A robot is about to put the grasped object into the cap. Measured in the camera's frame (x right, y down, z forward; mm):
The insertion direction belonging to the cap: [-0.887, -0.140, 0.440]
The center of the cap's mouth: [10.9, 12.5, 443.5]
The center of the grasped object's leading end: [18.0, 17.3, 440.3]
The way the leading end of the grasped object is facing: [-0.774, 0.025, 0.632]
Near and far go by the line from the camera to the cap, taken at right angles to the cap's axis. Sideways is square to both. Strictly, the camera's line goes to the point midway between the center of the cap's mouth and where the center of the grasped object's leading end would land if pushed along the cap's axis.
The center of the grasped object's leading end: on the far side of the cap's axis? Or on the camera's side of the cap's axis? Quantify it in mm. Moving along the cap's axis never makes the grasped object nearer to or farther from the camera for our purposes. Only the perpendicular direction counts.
far side, 0.6 mm

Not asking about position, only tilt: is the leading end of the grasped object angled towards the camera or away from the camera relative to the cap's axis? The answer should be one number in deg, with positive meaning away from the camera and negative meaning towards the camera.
14

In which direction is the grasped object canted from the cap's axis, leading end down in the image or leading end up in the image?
down

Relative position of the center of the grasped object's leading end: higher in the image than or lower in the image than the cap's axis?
lower
